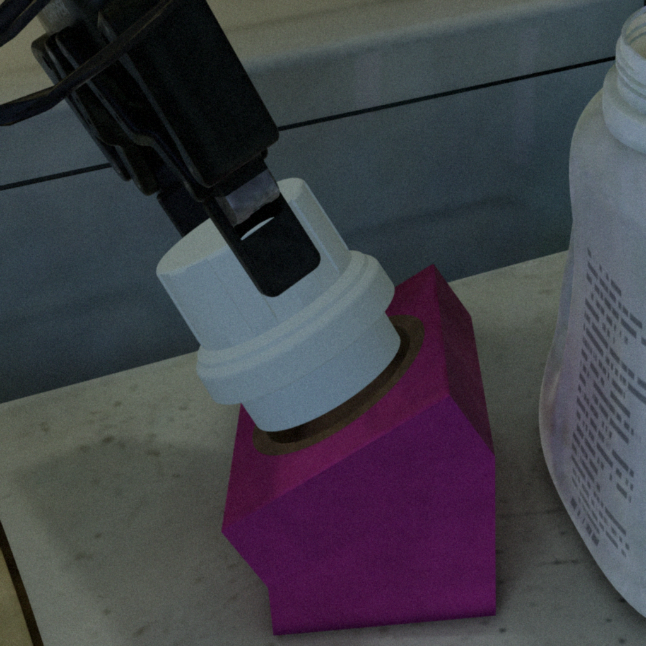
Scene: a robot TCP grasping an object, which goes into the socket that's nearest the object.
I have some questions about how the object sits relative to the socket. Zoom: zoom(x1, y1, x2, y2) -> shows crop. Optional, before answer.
zoom(180, 230, 490, 540)
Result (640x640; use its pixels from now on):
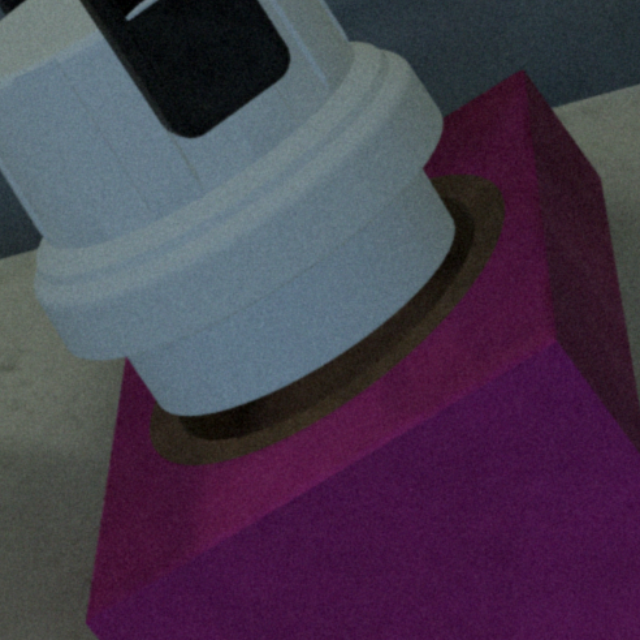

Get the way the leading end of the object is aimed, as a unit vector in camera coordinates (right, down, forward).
[0.51, 0.81, 0.28]

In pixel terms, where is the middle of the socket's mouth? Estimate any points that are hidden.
x=324, y=315

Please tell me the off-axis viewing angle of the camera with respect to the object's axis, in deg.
72

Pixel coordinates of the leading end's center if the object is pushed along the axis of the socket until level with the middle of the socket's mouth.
x=317, y=326

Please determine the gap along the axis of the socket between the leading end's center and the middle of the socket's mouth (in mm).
4

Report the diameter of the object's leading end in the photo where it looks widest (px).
346

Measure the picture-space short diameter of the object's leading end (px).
107

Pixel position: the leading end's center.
x=305, y=310

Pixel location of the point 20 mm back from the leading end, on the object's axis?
x=243, y=213

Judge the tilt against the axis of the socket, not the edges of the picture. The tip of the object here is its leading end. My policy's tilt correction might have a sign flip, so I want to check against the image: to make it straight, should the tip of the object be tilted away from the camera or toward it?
The tip should be tilted away from the camera.

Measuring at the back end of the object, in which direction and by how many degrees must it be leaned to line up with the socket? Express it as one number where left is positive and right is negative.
+5°

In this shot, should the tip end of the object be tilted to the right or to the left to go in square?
It should be tilted to the right.

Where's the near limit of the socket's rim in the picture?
x=366, y=370

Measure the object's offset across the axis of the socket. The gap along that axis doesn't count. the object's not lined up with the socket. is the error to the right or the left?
to the left

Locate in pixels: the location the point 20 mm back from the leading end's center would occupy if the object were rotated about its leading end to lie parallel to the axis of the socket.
x=236, y=220

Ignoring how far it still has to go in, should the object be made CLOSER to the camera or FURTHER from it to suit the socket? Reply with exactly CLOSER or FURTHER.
FURTHER

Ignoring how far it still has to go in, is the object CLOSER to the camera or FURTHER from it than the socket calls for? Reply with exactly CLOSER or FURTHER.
CLOSER

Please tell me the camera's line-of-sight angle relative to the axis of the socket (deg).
69
